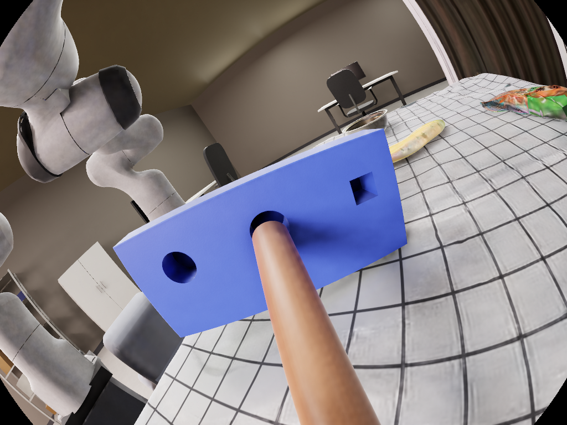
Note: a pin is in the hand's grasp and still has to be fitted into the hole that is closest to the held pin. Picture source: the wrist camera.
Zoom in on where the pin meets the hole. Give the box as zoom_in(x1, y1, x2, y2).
zoom_in(190, 170, 380, 360)
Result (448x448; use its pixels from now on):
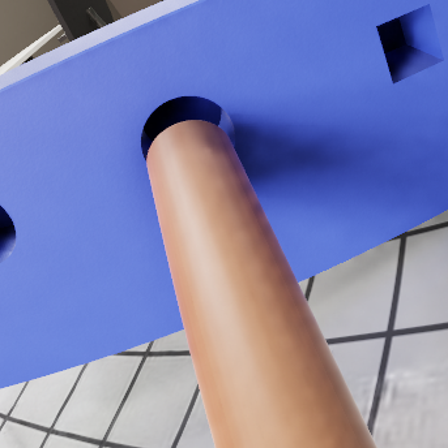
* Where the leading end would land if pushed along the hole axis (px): (188, 152)
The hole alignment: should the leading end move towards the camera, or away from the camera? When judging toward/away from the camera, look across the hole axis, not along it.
Towards
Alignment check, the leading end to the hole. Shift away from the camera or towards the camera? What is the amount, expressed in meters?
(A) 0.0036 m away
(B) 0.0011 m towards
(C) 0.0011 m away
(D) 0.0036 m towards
D
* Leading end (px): (189, 155)
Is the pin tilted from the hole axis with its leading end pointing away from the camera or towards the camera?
Towards
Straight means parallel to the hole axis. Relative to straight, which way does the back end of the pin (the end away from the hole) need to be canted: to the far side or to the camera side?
Camera side
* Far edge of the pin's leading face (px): (198, 188)
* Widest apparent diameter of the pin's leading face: 87 px
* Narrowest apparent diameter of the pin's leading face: 70 px
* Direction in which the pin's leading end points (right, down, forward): [-0.23, -0.46, 0.86]
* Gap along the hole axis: 0.0025 m
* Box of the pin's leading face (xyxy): [146, 118, 231, 190]
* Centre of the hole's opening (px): (188, 141)
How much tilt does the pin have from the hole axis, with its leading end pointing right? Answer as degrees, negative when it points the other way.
-2
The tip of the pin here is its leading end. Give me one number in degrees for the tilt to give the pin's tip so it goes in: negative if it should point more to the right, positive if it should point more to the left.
-2°
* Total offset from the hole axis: 0.0037 m
